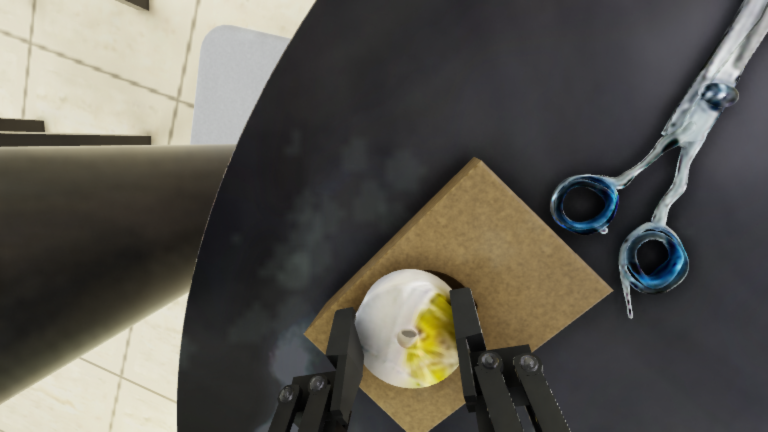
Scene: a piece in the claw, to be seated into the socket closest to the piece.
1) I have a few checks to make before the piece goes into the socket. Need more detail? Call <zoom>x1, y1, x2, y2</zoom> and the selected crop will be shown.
<zoom>290, 180, 500, 390</zoom>
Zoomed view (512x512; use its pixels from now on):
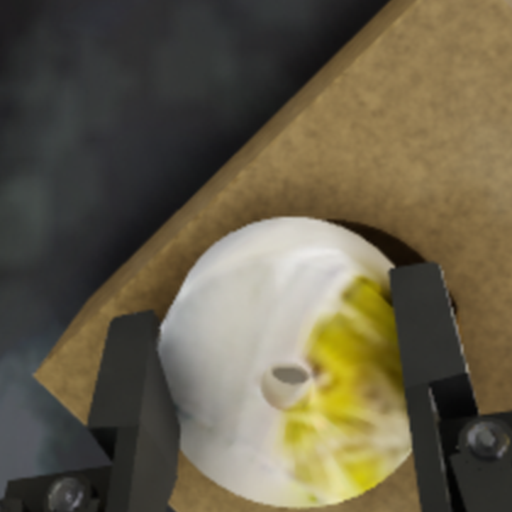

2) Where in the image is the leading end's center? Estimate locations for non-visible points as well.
(298, 332)

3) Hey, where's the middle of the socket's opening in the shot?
(333, 337)

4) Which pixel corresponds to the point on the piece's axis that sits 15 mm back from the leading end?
(289, 376)

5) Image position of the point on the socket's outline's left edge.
(210, 316)

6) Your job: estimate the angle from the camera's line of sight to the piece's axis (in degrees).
26°

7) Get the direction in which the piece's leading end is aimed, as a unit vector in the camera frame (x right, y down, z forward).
[0.16, -0.18, 0.97]

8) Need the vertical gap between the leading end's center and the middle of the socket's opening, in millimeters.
1.1 mm

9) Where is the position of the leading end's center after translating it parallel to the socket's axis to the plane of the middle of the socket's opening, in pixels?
(298, 328)

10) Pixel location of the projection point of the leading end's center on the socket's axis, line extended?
(333, 341)

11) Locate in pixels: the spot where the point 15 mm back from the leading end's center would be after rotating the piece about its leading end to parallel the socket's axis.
(289, 378)

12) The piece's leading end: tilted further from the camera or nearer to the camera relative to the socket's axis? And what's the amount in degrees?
further, 1°

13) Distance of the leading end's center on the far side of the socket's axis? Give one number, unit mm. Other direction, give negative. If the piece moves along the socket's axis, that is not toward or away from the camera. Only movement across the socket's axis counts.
-0.5

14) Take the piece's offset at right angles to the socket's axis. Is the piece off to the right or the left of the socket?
It's off to the left.

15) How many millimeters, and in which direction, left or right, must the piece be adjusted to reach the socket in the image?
6.0 mm, right

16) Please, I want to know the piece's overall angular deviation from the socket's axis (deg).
1°
